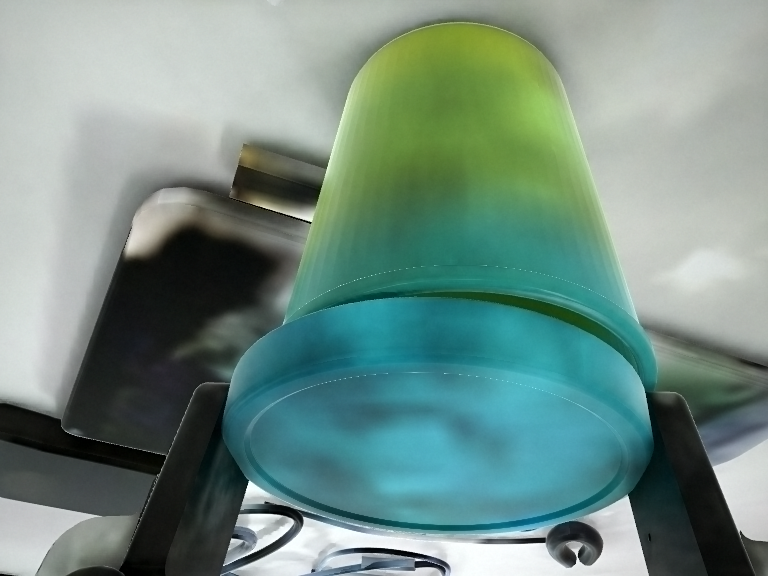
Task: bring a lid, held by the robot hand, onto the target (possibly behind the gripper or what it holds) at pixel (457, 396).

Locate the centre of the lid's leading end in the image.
(433, 415)
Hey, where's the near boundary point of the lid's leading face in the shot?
(430, 294)
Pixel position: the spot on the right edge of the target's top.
(654, 399)
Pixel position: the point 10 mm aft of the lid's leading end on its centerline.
(431, 468)
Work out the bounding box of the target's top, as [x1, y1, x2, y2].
[266, 281, 657, 470]
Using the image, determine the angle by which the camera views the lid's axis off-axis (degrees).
63 degrees
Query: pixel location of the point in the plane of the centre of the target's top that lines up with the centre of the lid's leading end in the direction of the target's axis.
(433, 407)
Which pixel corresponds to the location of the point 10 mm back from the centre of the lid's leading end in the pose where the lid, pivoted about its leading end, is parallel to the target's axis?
(432, 468)
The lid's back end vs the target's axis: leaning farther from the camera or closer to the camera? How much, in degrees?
0 degrees
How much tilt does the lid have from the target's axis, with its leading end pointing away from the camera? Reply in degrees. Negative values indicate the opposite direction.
0
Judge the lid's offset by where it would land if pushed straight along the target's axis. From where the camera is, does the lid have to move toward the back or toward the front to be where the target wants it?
front
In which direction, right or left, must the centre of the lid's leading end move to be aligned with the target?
Right
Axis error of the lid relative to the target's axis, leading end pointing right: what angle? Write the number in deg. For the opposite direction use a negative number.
1
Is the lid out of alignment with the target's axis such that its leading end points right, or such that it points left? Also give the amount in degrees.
Right, 1 degree
